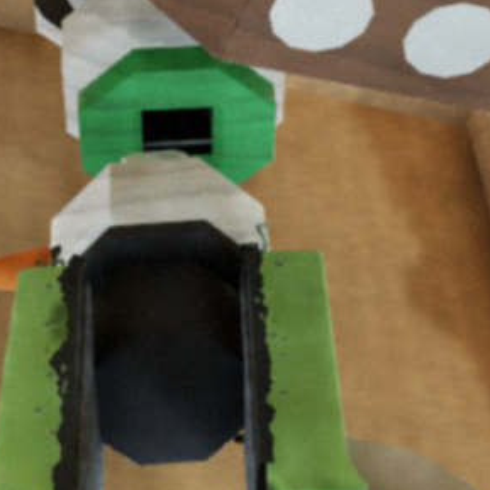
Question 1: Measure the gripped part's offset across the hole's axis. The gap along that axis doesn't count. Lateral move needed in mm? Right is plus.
3 mm

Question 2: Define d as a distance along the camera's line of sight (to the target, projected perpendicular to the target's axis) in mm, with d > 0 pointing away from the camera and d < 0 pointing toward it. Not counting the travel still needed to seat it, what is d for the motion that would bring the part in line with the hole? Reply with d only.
1

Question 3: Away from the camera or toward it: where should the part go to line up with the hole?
Away from it

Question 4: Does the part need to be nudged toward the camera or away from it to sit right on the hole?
Away from it

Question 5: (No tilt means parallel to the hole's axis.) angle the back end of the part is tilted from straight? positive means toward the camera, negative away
+16°
